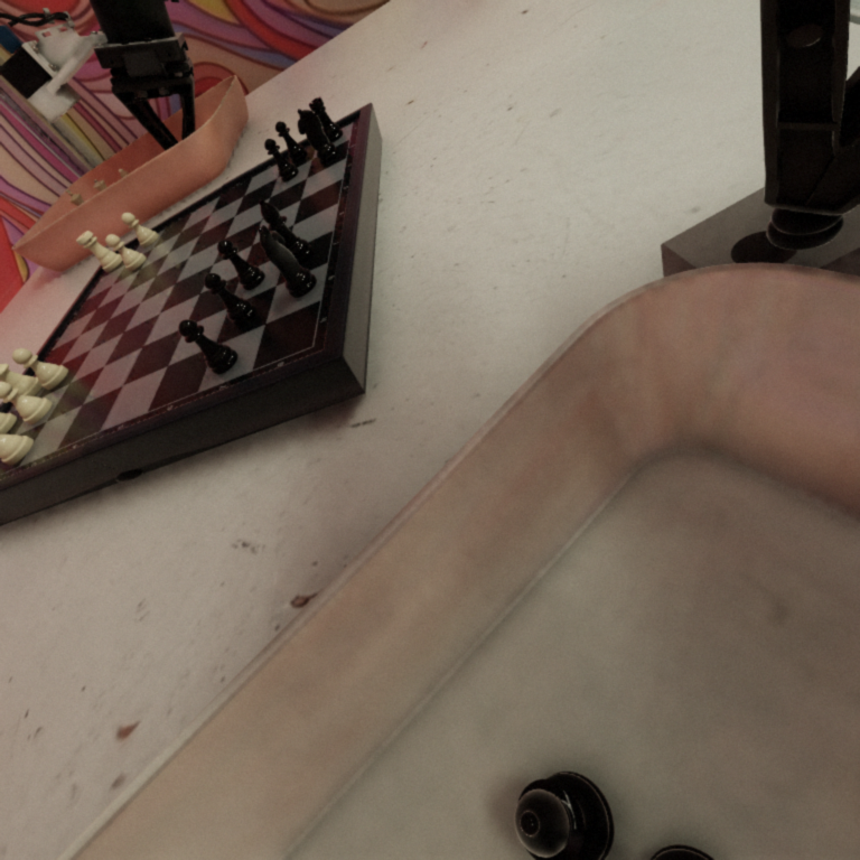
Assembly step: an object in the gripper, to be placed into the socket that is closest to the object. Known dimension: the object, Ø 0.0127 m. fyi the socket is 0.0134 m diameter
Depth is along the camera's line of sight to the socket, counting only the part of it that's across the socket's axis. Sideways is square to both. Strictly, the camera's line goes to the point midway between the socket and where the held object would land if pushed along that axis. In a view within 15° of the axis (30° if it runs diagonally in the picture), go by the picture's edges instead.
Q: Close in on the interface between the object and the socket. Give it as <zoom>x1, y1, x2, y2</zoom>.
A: <zoom>670, 190, 860, 380</zoom>
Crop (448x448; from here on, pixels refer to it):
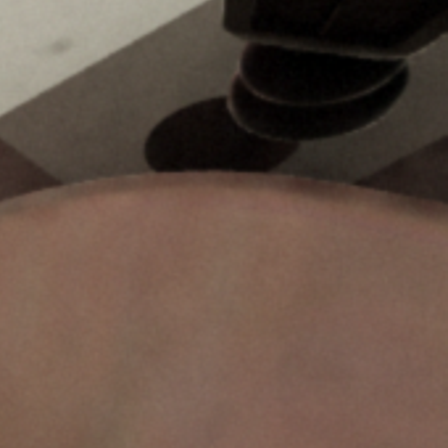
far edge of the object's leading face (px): (317, 53)
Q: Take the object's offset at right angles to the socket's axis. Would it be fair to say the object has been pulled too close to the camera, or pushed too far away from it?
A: pulled
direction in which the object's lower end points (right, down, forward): [0.38, 0.57, 0.73]
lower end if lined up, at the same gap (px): (229, 63)
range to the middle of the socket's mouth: 14.5 cm
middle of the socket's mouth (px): (222, 138)
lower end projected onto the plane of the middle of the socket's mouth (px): (300, 175)
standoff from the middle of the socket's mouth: 8.6 mm
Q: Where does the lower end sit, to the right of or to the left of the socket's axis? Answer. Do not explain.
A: right
